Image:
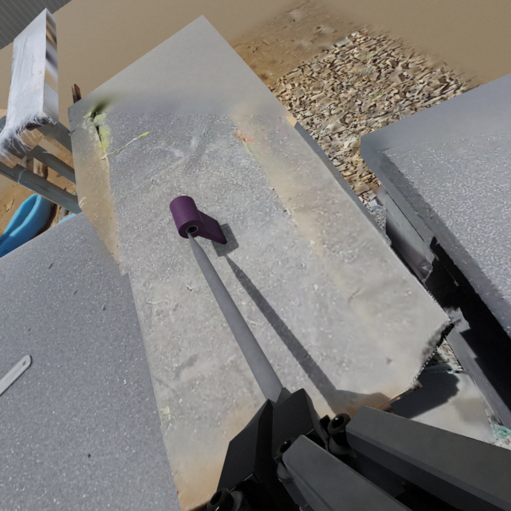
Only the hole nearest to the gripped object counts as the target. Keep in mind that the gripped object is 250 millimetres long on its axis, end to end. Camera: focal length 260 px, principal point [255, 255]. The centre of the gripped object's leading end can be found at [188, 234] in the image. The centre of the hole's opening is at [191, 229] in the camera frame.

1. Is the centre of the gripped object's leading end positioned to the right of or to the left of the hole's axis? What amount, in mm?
3.5 mm left

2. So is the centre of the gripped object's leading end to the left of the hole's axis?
Yes
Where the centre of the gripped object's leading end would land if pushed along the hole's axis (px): [188, 233]
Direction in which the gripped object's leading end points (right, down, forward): [-0.47, -0.62, 0.64]

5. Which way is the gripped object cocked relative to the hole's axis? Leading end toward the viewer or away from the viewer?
Away

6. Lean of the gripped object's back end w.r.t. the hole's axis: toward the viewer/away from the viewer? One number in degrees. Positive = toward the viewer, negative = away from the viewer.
12
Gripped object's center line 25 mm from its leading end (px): [199, 253]
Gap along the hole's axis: 1.4 mm
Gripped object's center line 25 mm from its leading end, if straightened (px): [198, 259]

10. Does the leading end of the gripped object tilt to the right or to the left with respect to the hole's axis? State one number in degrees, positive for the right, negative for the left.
-5
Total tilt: 12°
